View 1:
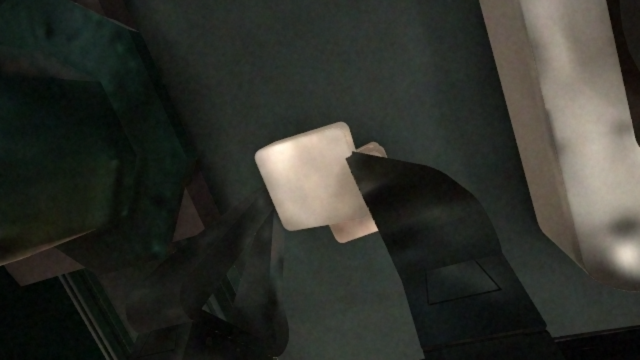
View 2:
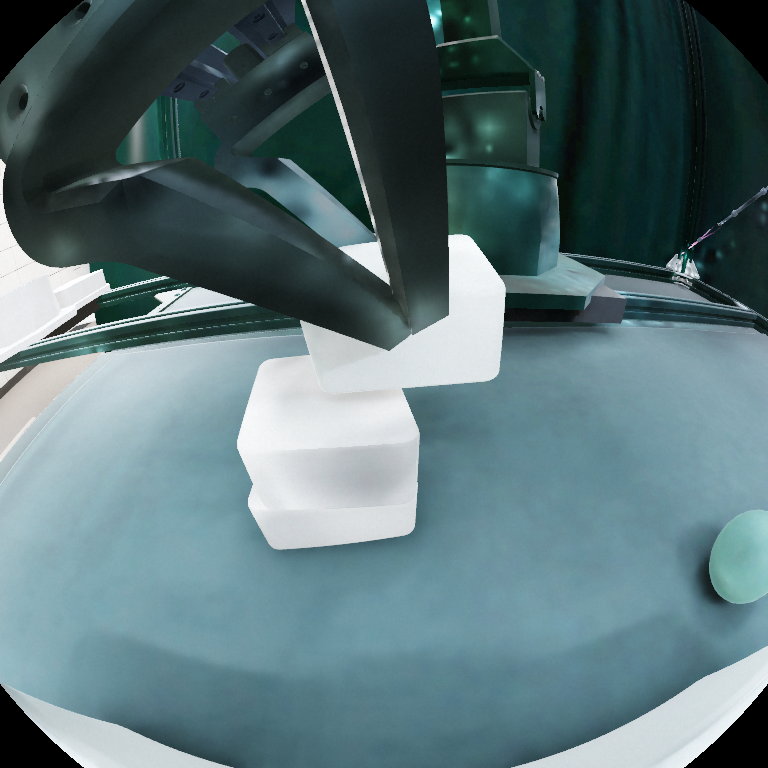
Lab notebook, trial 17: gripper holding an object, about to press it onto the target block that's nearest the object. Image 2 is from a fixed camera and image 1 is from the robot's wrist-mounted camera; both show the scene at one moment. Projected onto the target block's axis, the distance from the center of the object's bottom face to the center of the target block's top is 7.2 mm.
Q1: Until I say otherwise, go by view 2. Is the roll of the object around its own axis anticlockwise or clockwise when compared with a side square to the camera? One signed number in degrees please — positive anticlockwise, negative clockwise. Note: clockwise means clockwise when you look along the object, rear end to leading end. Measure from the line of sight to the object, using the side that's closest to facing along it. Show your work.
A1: Across its leading end, its midline runs from [330, 346] to [484, 333]
Square to the camera, that would run from [330, 347] to [484, 332]
So it's rolled about 1° clockwise
Answer: -1
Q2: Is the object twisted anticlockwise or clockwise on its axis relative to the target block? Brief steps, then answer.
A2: Across its leading end, its midline runs from [330, 346] to [484, 333]
Matched to the target block, that would run from [329, 354] to [480, 326]
So it's rolled about 11° clockwise
Answer: Clockwise
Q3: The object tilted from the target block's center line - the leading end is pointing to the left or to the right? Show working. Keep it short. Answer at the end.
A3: Leading end at [407, 339]
10 mm back along its center line: [404, 304]
If it were straight, that would be at [407, 303]
The difference has a component of 3.8 px to the left
At about 4.05 px/mm, that's 3.8 / 4.05 = 0.9 mm
Its rear end leans asin(0.9 / 10) = 5° that way, so its leading end points to the right
Answer: Right
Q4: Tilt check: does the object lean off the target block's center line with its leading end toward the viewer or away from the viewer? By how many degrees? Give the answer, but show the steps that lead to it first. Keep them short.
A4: If it were straight, the object would be seen about 64° from end-on
It's seen about 58° from end-on
Its rear end leans 64 - 58 = 6° toward the viewer, so its leading end points away from the viewer
Answer: 6° away
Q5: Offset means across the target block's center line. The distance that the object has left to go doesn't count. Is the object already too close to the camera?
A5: No
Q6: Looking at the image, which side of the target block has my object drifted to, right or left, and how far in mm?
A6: Right, 22.1 mm
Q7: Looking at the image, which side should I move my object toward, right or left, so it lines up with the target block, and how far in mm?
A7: Left, 22.1 mm
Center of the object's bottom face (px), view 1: [319, 171]
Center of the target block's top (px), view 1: [356, 200]
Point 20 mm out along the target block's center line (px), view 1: [349, 215]
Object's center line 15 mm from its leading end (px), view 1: [314, 180]
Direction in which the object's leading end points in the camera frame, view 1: [0.16, -0.31, 0.94]
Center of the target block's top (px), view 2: [323, 389]
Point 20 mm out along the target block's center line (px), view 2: [311, 312]
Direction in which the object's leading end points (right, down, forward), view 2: [0.12, 0.77, 0.63]
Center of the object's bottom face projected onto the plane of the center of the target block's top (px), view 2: [407, 363]
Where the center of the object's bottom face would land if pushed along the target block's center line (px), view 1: [323, 168]
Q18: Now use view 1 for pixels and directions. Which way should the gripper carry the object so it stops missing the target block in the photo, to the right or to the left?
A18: It should carry it to the right.
